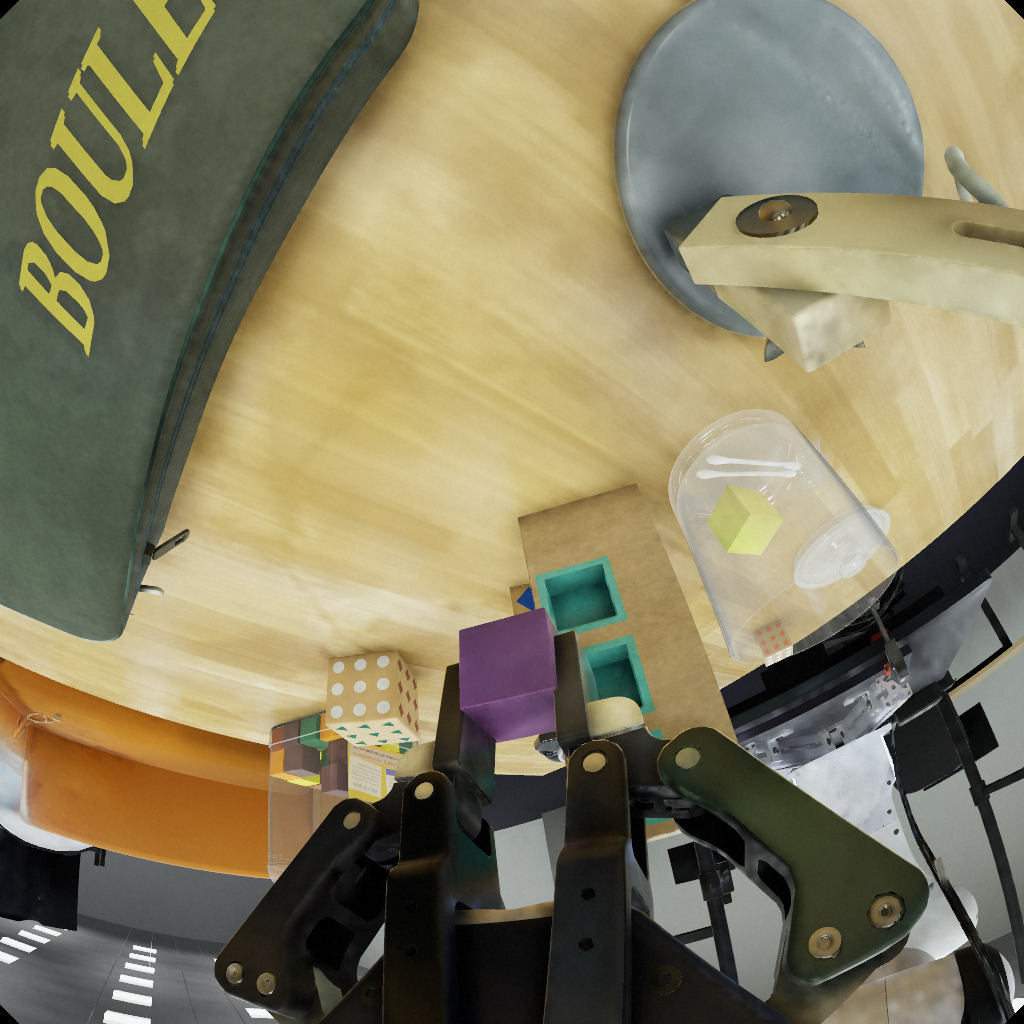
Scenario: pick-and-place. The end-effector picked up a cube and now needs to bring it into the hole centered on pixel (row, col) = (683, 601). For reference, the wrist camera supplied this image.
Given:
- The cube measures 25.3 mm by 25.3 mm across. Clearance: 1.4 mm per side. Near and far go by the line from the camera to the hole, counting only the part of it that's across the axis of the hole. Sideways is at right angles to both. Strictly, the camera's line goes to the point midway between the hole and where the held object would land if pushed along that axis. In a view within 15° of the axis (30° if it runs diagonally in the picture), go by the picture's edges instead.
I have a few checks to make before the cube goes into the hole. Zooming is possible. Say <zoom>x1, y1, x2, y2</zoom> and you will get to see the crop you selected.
<zoom>450, 610, 730, 890</zoom>
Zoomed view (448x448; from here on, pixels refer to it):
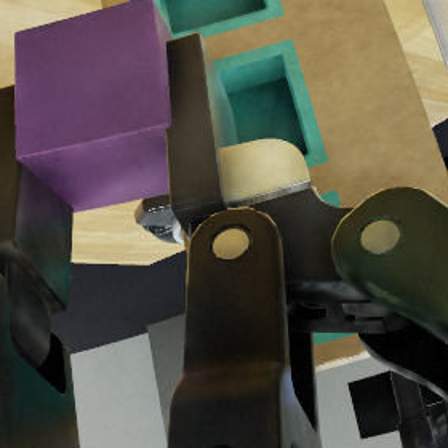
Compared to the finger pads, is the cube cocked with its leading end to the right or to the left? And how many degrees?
left, 1°
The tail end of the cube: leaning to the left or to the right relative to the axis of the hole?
left
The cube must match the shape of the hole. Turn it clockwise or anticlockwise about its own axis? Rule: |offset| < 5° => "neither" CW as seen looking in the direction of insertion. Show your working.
Across its leading end, its midline runs from (70, 154) to (198, 123)
Matched to the hole, that would run from (70, 155) to (198, 122)
So it's rolled about 2° clockwise
=> neither
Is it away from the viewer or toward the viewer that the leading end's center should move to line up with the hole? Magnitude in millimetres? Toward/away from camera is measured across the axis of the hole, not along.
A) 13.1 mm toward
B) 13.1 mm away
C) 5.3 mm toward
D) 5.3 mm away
B
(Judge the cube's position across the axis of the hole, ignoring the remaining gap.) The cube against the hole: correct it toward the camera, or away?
away
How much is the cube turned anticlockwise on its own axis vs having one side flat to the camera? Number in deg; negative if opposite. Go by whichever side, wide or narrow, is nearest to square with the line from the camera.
-26
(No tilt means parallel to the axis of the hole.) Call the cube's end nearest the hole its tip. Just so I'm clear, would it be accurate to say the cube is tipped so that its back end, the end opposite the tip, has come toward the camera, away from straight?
No
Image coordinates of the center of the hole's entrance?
(242, 117)
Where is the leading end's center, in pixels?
(133, 139)
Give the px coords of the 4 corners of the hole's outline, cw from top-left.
(177, 82), (282, 53), (311, 153), (198, 183)
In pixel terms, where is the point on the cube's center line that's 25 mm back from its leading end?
(86, 76)
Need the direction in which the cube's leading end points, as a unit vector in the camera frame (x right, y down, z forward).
[0.34, 0.70, 0.63]
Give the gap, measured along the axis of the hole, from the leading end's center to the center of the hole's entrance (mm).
48.0 mm
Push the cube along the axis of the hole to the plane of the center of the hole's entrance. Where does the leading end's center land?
(179, 202)
